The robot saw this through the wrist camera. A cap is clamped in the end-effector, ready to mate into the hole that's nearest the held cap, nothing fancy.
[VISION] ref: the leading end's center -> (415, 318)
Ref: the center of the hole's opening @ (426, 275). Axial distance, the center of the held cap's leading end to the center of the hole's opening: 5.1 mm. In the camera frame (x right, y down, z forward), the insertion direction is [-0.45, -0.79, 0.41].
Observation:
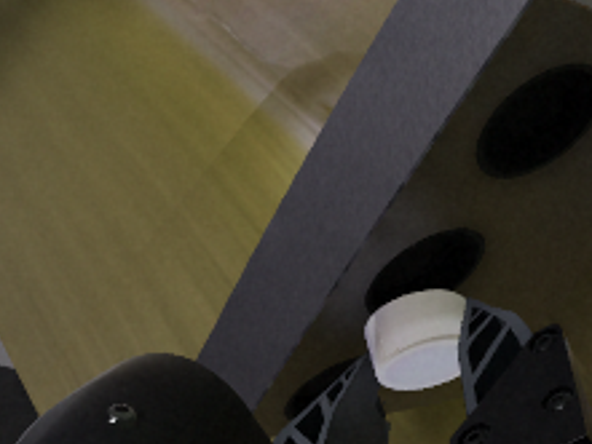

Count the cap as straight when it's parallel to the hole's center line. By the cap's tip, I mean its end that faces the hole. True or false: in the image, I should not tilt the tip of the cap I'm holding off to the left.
False

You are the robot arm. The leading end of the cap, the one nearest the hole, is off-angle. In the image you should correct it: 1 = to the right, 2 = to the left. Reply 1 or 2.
2

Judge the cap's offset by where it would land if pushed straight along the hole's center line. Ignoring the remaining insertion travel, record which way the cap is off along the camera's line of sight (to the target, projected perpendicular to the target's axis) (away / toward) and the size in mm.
Away, 8 mm

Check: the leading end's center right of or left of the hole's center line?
left

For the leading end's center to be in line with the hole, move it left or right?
right

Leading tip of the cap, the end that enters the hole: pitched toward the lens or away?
Away

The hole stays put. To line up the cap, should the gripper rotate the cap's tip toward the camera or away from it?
Rotate the tip 5.1° toward the camera.

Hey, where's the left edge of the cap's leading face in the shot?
(366, 337)

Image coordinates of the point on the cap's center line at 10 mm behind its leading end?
(426, 351)

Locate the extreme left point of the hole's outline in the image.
(374, 307)

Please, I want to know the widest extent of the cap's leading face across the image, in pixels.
106 px

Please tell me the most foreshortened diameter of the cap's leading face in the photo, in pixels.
51 px

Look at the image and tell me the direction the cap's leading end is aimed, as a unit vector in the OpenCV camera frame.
[-0.24, -0.86, 0.46]

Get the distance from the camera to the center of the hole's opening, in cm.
20.3 cm

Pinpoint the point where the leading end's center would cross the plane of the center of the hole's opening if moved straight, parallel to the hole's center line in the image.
(406, 302)

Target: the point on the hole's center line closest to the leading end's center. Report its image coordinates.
(436, 290)

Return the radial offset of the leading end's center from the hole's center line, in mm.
11 mm
